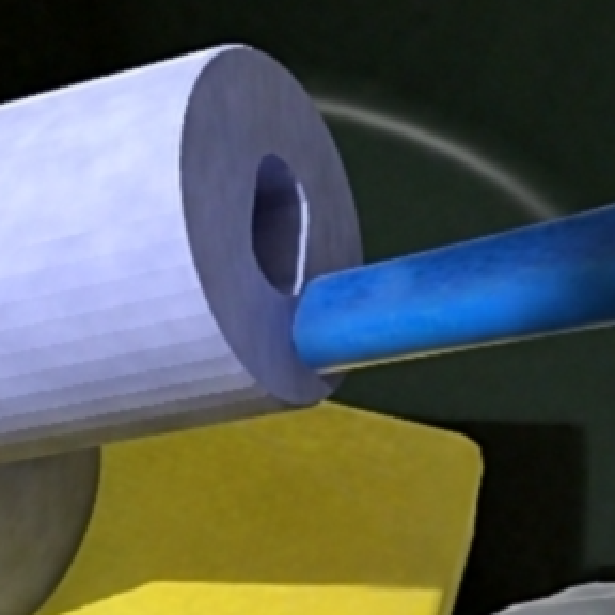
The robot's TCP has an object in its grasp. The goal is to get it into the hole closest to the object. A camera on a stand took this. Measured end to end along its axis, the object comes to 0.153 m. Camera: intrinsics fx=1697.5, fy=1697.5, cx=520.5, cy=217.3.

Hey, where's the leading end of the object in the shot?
(306, 328)

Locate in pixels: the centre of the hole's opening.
(280, 224)

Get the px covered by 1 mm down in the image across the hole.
10.9

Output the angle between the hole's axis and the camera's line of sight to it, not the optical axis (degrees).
63 deg

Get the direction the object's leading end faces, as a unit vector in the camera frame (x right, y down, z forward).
[-0.82, 0.20, 0.54]

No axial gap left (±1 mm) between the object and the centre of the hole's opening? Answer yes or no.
Yes

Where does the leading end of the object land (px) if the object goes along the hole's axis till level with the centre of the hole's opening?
(301, 329)

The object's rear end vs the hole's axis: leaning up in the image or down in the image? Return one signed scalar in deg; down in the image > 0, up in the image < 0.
-1

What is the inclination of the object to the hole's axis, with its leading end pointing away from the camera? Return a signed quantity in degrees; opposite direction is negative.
13

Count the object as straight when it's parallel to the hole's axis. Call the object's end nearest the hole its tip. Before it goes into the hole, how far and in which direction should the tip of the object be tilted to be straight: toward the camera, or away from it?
13° toward the camera
